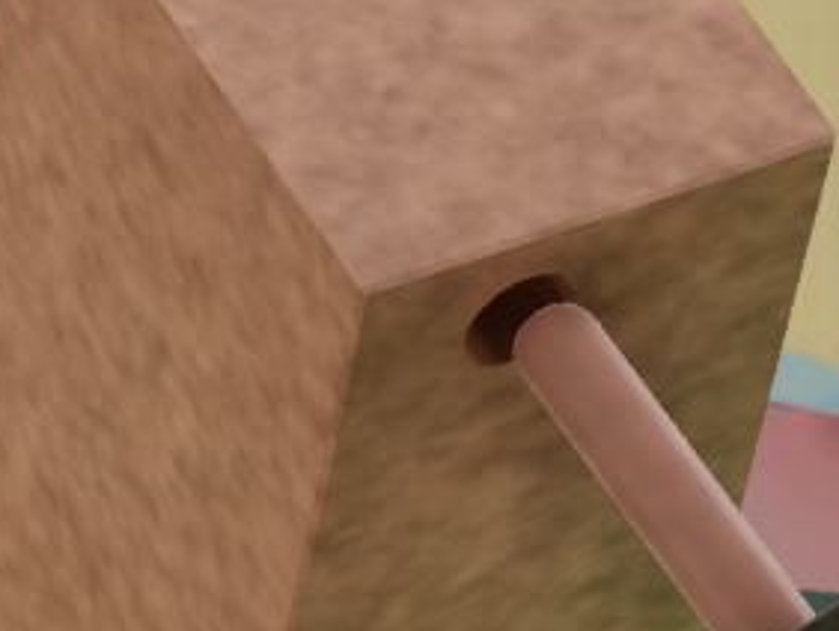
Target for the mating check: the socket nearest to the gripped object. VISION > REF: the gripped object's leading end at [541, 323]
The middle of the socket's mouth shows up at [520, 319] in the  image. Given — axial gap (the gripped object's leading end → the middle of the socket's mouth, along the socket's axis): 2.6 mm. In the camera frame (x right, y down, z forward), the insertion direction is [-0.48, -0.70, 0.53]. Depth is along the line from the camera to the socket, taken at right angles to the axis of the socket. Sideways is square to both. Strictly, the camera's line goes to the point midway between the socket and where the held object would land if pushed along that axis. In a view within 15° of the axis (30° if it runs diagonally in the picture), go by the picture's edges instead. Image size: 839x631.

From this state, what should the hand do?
Move the gripped object 0.0010 m left and 0.0024 m away from the camera. Then slide it straight in.

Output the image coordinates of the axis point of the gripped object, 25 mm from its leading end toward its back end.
[742, 595]

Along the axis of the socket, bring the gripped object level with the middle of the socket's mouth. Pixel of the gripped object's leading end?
[521, 295]
